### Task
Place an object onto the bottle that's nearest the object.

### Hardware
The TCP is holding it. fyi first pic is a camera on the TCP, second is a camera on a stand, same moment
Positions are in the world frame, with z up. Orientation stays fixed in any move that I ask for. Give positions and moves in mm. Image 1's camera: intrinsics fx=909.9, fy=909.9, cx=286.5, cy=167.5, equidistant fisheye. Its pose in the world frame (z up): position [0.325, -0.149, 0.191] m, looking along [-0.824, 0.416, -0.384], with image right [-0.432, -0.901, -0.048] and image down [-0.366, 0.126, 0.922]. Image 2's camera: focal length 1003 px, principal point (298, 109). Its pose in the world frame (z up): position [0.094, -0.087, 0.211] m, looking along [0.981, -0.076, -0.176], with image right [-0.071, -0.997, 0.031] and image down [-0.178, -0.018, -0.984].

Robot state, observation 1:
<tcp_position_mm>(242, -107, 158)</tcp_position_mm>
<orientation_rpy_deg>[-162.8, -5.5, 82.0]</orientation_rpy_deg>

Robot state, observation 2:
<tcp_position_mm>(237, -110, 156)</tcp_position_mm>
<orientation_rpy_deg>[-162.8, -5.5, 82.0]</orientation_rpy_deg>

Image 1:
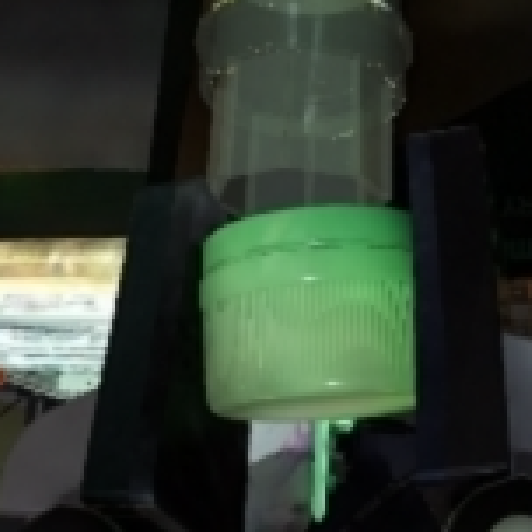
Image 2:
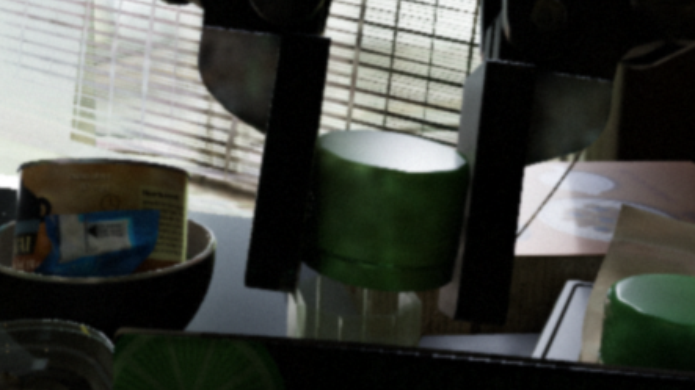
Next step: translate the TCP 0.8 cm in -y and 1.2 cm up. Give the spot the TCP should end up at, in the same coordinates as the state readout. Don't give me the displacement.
(237, -118, 168)

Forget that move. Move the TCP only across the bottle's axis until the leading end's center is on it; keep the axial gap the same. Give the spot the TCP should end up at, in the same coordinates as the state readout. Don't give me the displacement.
(236, -107, 156)

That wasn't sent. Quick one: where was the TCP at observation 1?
(242, -107, 158)

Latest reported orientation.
[-162.8, -5.5, 82.0]

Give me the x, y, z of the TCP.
(237, -110, 156)
